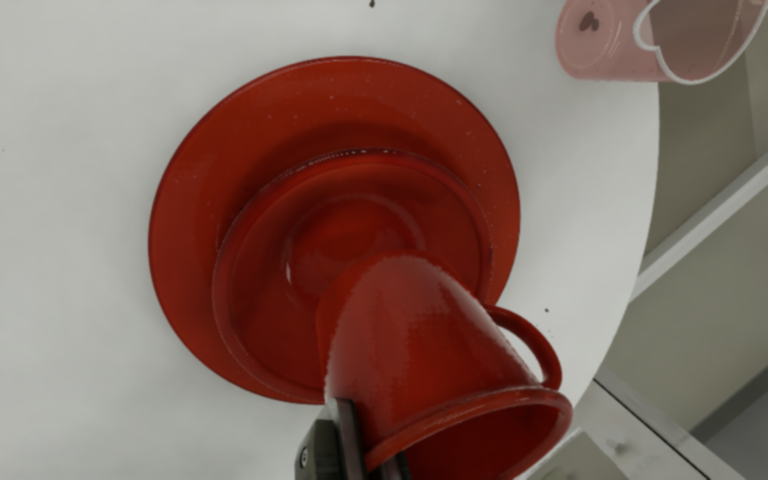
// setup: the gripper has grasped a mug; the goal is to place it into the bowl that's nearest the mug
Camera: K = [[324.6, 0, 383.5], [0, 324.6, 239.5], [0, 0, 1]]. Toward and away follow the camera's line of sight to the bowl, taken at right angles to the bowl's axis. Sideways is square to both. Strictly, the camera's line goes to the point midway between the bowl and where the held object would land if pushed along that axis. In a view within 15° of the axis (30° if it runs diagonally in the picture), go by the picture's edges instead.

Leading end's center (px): (389, 305)
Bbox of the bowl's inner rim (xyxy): [229, 163, 484, 393]
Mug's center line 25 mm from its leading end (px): (404, 342)
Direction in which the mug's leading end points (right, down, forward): [-0.28, -0.57, 0.77]
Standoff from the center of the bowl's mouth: 17.2 mm
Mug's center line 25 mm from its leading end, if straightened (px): (404, 333)
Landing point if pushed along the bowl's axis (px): (380, 289)

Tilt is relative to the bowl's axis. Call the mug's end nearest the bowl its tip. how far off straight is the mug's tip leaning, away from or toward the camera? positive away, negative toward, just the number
-13°

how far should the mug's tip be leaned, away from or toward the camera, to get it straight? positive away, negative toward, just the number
+13°
